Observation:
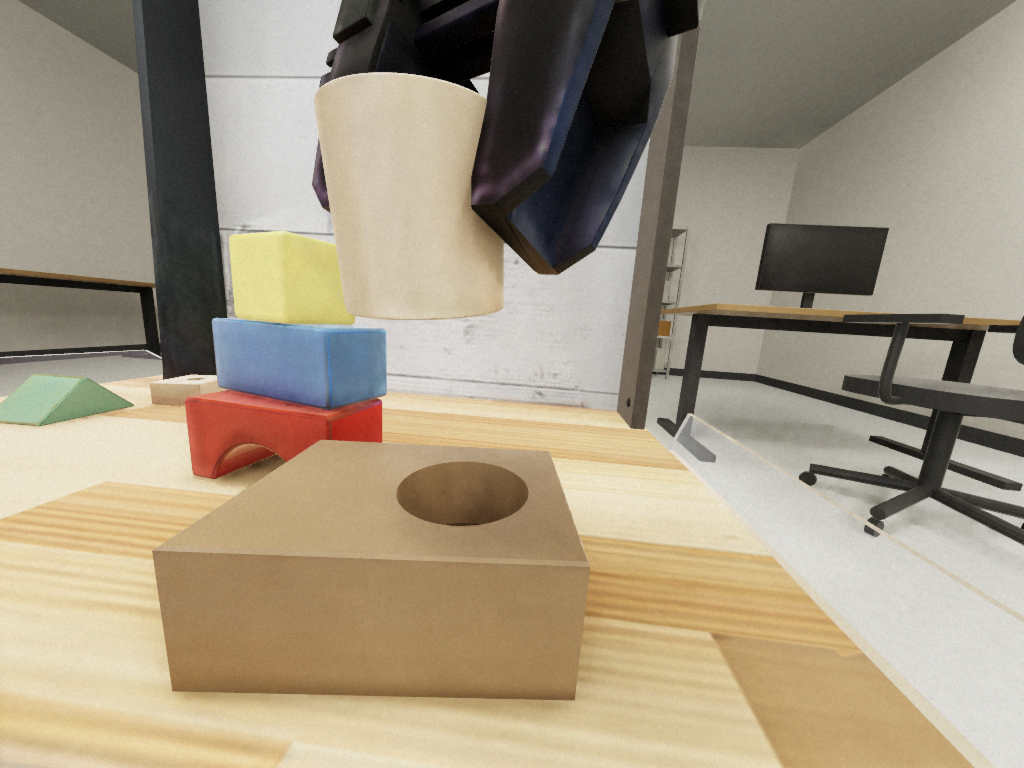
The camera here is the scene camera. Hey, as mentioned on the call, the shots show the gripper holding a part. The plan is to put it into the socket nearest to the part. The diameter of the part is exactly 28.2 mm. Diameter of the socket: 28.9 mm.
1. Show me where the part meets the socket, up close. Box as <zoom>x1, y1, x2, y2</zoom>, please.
<zoom>90, 140, 700, 750</zoom>
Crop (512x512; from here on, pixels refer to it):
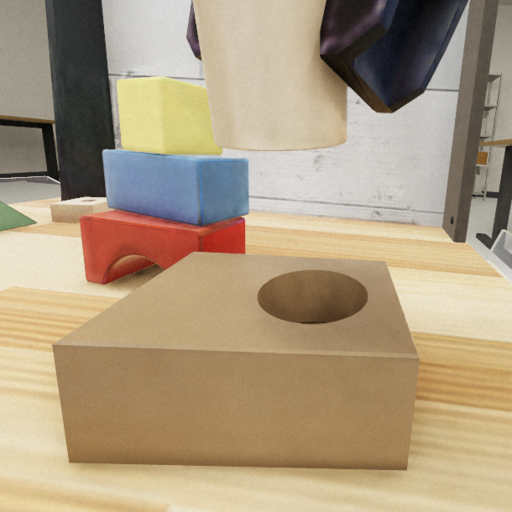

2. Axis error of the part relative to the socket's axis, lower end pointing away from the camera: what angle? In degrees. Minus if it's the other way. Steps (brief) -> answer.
If it were straight, the part would be seen about 91° from end-on
It's seen about 83° from end-on
Its top leans 91 - 83 = 8° closer to the camera, so its lower end points farther from the camera
Answer: 8

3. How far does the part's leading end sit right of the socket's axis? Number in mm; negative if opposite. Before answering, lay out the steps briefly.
Lower end at (284, 141), socket at (314, 291)
Gap along the axis ≈ 38.7 mm
Pushed straight in, it lands at (281, 300)
Its miss has a component of 32.4 px left
Scale that way ≈ 3.95 px/mm
Offset = 32.4 / 3.95 = 8.2 mm
Answer: -8.2

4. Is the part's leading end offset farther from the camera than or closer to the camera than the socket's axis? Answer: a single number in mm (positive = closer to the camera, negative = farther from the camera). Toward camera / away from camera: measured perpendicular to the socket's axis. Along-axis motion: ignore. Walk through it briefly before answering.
Lower end at (284, 141), socket at (314, 291)
Gap along the axis ≈ 38.7 mm
Pushed straight in, it lands at (281, 300)
Its miss has a component of 7.8 px closer to the camera
Scale that way ≈ 1.93 px/mm
Offset = 7.8 / 1.93 = 4.0 mm
Answer: 4.0

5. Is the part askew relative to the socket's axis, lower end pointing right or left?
Right

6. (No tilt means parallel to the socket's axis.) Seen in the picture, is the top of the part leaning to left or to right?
left

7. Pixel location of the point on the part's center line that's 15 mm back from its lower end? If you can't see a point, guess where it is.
(278, 67)

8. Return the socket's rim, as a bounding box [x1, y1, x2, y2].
[257, 270, 368, 323]

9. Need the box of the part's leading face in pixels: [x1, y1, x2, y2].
[215, 134, 347, 152]

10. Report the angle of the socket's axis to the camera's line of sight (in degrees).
62

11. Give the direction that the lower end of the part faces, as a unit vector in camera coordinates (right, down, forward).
[-0.01, 0.94, 0.34]

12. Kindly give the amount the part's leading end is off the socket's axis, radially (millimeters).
9.2

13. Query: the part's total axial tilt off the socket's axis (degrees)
10
